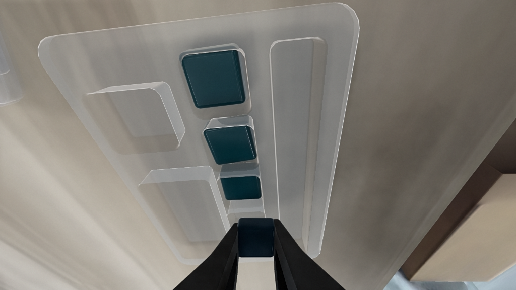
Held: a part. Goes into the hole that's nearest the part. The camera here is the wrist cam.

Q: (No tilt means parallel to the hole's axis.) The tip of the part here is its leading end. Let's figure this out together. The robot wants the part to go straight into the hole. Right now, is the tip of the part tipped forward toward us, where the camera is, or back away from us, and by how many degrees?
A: Back away from us, 18 degrees.

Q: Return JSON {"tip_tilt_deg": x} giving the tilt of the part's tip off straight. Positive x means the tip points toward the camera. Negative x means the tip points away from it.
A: {"tip_tilt_deg": -18}

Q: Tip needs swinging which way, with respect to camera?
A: Toward the camera.

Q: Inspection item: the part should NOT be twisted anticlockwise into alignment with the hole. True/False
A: False

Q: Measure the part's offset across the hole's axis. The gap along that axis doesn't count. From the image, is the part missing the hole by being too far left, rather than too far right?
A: No

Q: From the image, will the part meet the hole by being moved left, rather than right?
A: Yes
